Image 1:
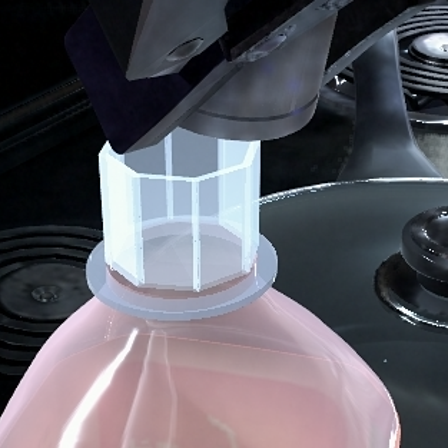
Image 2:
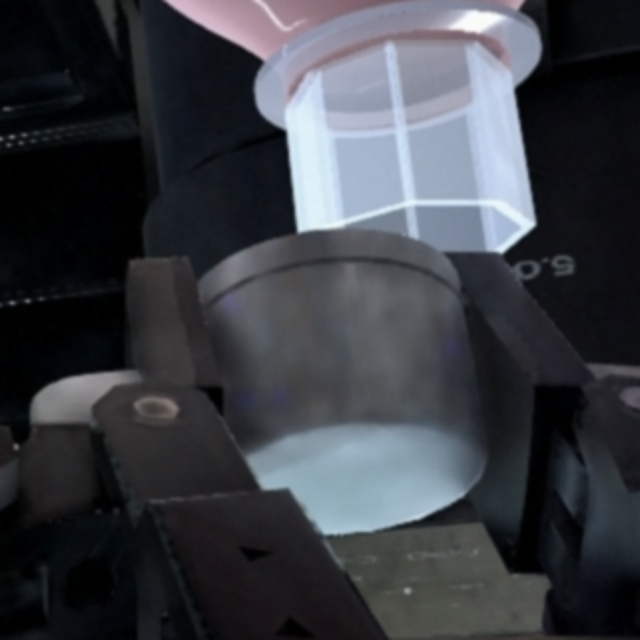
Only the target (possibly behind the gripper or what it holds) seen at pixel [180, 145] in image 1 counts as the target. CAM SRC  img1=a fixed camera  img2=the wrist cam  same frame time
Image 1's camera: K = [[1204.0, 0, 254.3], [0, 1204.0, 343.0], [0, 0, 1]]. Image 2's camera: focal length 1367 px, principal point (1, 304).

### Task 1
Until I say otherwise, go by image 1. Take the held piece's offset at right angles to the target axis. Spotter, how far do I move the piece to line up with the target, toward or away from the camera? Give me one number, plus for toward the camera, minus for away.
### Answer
+9.3 mm

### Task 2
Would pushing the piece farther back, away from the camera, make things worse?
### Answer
Yes

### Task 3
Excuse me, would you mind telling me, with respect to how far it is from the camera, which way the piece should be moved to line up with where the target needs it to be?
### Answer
Nearer the camera

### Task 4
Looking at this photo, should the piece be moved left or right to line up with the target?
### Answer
It should be moved left.

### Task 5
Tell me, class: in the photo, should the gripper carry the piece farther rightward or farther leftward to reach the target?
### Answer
It should carry it farther leftward.

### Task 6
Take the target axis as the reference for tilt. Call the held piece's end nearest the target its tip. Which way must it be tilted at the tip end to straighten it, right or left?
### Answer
right

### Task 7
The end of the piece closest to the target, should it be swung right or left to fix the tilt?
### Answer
It should be swung right.

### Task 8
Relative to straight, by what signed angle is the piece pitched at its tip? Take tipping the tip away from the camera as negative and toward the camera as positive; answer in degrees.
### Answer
-10°

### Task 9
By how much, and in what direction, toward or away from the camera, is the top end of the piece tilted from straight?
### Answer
10° toward the camera

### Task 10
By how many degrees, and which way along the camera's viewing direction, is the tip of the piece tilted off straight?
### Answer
10° away from the camera
